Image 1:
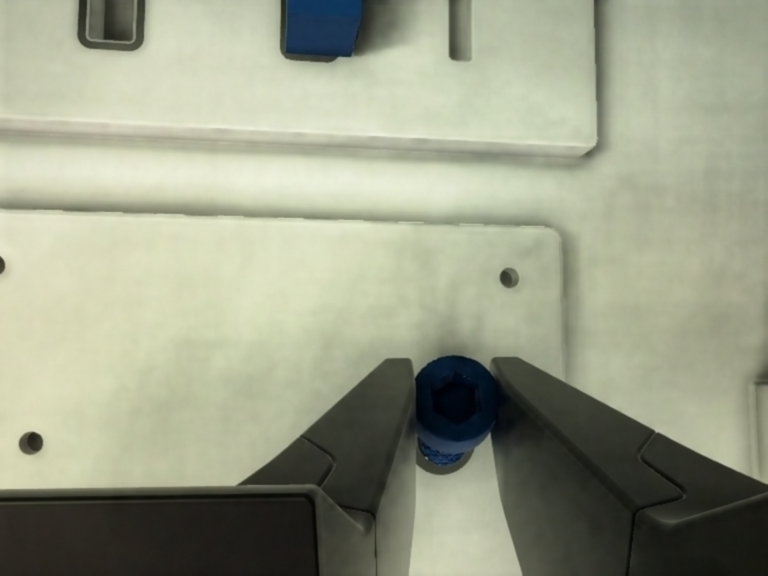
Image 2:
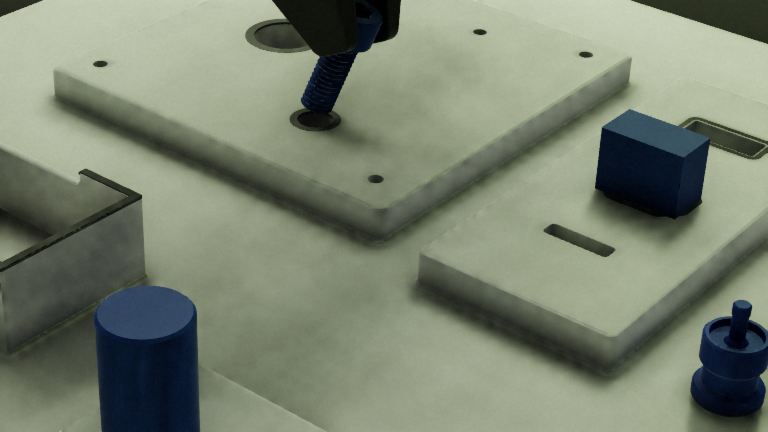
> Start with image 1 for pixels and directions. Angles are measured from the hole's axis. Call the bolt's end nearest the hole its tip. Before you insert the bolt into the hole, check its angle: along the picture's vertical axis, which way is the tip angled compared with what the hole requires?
Down

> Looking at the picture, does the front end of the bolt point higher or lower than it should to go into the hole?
lower

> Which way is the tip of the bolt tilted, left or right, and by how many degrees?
Right, 8.7 degrees

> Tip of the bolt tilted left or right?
Right
